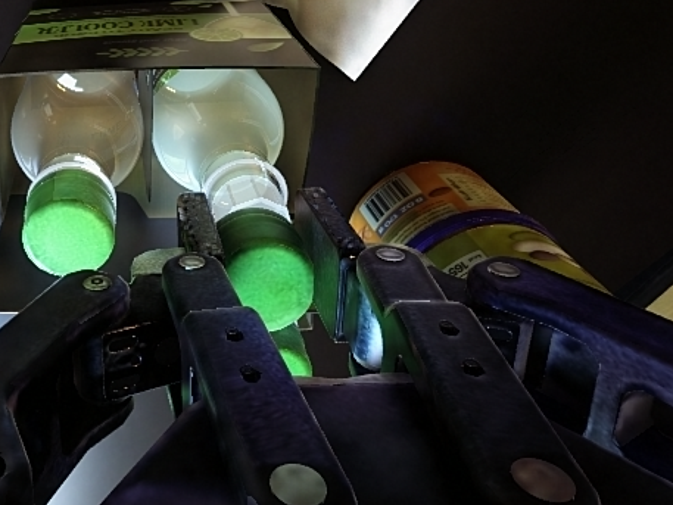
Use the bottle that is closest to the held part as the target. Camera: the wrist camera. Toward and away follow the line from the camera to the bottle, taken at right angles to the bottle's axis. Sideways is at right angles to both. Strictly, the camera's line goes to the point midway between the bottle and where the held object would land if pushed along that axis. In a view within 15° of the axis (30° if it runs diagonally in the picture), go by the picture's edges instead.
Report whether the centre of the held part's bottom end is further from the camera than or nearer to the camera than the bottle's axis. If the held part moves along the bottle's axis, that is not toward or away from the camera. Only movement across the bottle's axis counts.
nearer
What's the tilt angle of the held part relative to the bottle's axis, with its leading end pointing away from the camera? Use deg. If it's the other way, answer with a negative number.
+7.0
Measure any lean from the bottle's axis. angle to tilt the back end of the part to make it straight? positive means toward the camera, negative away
-7.0°
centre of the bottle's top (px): [256, 230]
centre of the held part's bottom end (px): [251, 253]
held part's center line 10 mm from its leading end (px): [258, 272]
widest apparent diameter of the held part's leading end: 101 px
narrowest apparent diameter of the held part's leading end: 89 px
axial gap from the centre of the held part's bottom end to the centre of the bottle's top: 13 mm
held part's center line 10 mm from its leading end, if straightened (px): [259, 276]
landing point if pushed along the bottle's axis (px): [241, 226]
